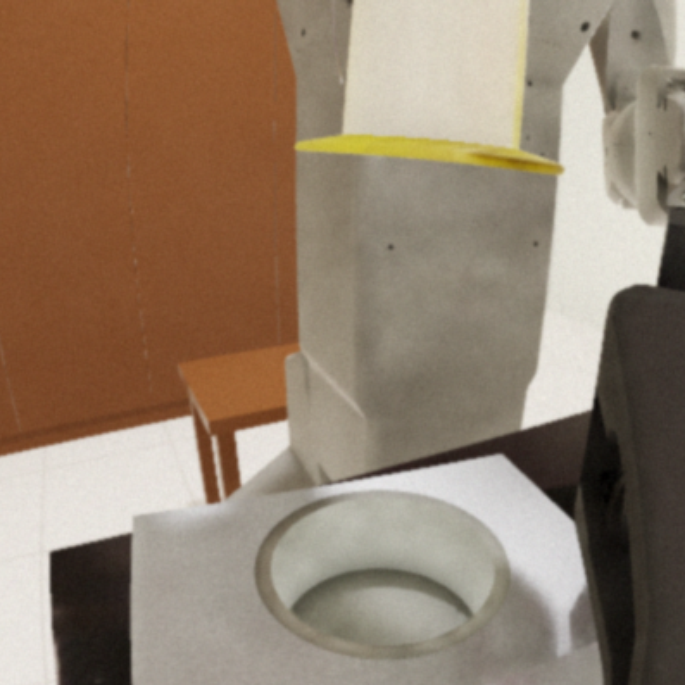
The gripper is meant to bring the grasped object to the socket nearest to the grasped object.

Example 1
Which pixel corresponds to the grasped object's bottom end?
[429, 158]
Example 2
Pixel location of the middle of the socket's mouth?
[382, 560]
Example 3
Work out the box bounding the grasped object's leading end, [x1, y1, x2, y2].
[294, 149, 563, 176]
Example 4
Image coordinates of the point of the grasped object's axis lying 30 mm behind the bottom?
[441, 24]
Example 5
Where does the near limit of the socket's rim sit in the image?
[376, 645]
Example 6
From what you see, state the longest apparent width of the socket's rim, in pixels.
224 px
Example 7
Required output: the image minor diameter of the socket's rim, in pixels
146 px
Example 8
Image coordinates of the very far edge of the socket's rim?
[387, 497]
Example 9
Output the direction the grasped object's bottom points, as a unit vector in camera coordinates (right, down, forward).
[-0.07, 0.89, 0.46]
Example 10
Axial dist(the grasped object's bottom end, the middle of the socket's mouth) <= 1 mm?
no
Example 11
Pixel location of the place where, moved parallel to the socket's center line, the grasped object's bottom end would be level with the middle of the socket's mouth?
[411, 535]
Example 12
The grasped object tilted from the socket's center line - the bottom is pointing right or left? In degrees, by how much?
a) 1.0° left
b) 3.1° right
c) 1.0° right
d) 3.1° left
d
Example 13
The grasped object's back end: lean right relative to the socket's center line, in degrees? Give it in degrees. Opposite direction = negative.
3.1
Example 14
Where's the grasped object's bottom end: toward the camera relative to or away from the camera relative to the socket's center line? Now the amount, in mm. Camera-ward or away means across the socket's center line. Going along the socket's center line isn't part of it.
away, 11.2 mm
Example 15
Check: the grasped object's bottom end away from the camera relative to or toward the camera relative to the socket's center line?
away
